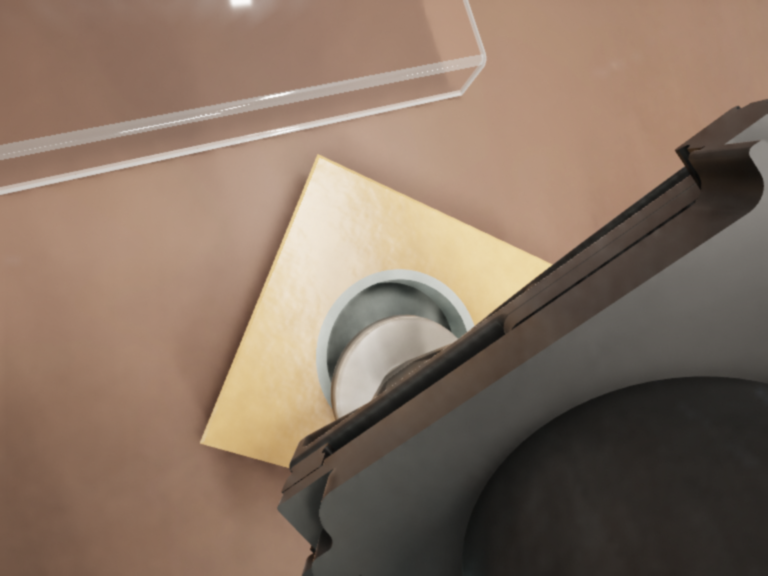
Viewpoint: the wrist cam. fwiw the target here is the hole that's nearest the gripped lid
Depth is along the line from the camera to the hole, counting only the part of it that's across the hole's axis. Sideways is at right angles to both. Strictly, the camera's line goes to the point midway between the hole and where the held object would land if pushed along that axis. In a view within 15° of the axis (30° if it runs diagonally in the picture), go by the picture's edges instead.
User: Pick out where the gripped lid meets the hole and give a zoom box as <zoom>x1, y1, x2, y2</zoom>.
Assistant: <zoom>160, 150, 580, 570</zoom>
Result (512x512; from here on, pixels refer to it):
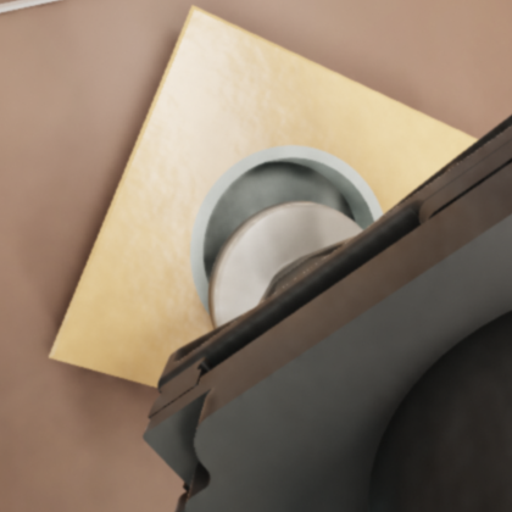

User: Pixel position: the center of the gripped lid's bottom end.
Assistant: (297, 291)

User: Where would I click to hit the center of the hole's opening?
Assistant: (295, 249)

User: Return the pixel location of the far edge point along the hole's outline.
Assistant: (373, 278)

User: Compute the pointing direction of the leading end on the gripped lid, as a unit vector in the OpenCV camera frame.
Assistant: [-0.28, 0.05, 0.96]

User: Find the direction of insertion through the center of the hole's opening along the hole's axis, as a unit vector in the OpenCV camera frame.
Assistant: [-0.28, 0.07, 0.96]

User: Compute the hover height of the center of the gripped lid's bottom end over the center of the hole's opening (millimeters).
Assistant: 4.4

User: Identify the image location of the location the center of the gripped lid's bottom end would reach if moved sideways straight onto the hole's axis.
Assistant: (299, 250)

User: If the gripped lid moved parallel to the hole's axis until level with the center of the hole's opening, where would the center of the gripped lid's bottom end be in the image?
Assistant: (293, 289)

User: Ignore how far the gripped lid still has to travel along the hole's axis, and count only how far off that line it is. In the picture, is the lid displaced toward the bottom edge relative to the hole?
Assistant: Yes

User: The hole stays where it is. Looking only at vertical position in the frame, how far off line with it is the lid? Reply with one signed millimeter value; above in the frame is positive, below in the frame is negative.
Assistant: -13.1 mm
